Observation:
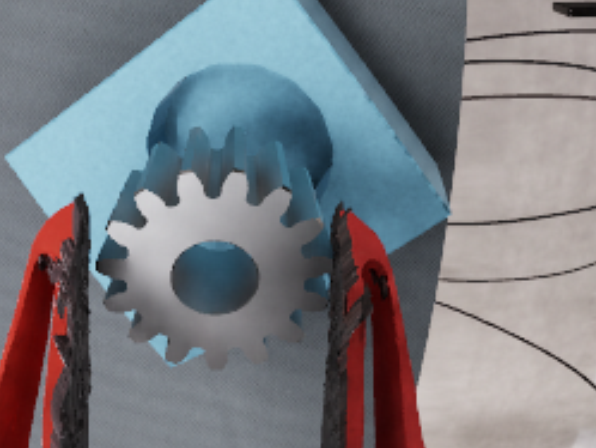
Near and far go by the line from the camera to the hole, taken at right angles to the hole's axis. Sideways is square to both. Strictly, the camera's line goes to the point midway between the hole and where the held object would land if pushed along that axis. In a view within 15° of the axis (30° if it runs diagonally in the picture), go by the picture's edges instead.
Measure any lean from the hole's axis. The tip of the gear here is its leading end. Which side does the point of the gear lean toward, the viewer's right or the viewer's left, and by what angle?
The viewer's left, 9.5°
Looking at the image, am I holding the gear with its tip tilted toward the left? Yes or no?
Yes
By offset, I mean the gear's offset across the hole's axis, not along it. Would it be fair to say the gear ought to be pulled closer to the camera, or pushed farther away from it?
pulled
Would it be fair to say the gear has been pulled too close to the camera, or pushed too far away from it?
pushed
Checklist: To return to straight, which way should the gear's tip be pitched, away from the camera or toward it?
The tip should be pitched 4.4° toward the camera.
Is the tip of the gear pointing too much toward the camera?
No
